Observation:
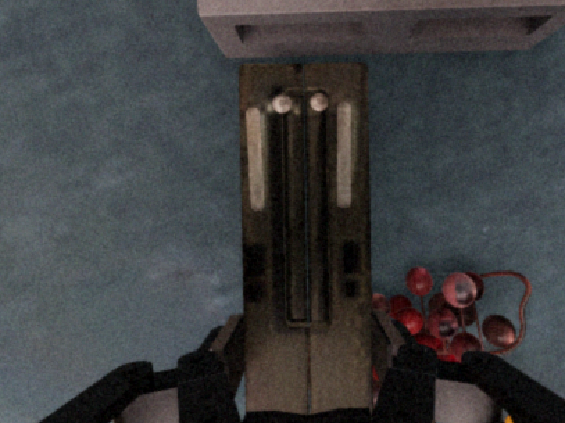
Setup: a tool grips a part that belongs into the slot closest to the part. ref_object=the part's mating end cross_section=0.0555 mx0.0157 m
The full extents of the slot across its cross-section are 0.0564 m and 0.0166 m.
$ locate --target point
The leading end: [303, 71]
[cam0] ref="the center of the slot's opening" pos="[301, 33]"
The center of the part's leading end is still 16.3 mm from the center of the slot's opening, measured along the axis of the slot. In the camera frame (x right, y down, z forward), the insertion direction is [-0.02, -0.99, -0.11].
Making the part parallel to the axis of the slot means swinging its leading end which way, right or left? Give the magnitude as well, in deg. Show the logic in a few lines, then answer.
Leading end at [303, 71]
50 mm back along its center line: [305, 182]
If it were straight, that would be at [306, 183]
The difference has a component of 0.8 px left
At about 2.18 px/mm, that's 0.8 / 2.18 = 0.4 mm
Its back end leans asin(0.4 / 50) = 0° that way
=> 0 degrees
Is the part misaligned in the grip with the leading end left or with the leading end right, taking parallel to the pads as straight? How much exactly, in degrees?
Right, 1 degree
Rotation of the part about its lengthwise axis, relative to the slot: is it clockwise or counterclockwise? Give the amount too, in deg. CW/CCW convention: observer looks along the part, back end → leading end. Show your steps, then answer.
Across its leading end, its midline runs from [241, 71] to [365, 70]
Matched to the slot, that would run from [241, 72] to [365, 69]
So it's rolled about 1° clockwise
=> Clockwise, 1 degree
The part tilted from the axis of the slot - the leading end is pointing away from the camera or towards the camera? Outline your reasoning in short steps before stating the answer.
If it were straight, the part would be seen about 70° from end-on
It's seen about 64° from end-on
Its back end leans 70 - 64 = 6° towards the camera, so its leading end points away from the camera
=> Away
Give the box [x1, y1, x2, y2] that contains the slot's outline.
[233, 21, 367, 43]
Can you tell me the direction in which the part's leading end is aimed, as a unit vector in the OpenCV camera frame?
[-0.02, -1.00, -0.01]
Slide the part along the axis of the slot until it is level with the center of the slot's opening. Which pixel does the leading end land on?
[302, 32]
